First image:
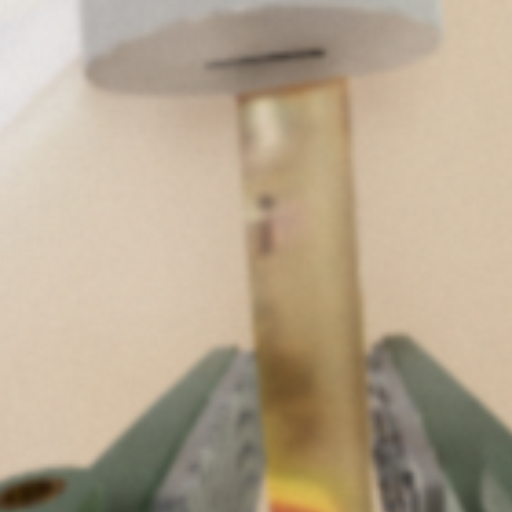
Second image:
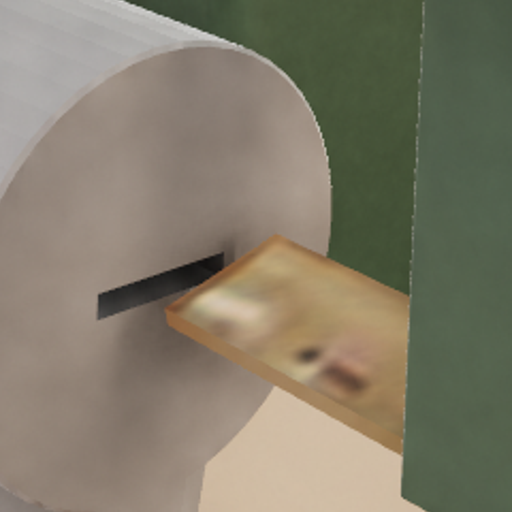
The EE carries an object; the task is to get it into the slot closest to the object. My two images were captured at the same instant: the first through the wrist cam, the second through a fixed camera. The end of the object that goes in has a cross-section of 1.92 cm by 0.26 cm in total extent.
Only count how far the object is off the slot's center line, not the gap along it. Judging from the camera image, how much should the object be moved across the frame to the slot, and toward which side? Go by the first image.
4 mm toward the left

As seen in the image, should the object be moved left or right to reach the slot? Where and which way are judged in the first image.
Left

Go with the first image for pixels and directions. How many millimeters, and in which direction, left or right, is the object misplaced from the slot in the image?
4 mm, right

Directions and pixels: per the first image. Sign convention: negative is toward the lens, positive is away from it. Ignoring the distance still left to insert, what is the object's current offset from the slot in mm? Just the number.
-2

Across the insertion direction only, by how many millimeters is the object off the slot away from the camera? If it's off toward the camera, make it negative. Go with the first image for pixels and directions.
-2 mm

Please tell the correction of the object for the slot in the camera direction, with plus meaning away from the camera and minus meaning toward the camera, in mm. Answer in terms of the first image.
+2 mm
